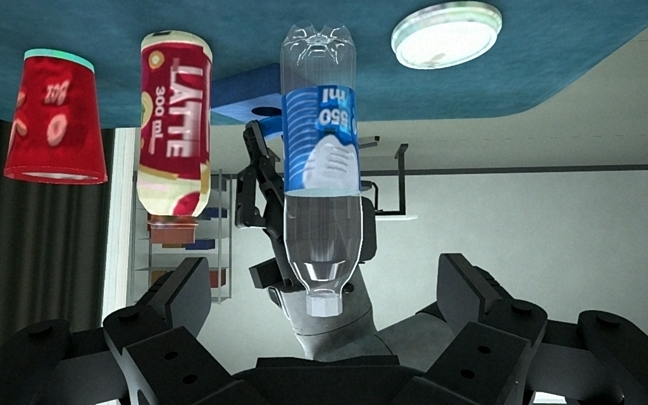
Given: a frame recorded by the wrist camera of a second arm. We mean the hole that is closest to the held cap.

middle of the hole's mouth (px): (267, 111)
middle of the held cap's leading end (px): (267, 120)
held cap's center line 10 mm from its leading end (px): (270, 129)
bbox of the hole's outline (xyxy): [251, 106, 283, 116]
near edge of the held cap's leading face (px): (267, 116)
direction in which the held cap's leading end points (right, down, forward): [-0.33, -0.95, 0.00]
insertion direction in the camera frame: [-0.01, -1.00, 0.07]
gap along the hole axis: 10 mm
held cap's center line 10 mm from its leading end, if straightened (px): (267, 129)
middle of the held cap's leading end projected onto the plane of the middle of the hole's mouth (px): (267, 110)
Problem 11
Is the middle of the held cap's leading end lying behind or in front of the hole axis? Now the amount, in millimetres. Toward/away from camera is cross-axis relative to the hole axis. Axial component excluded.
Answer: Can't tell exactly from this view: probably between 11 mm in front and 4 mm behind. A closer look or another angle would help.
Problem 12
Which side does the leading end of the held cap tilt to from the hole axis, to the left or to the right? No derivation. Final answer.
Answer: left
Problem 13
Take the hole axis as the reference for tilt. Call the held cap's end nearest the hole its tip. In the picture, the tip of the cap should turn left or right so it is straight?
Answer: right
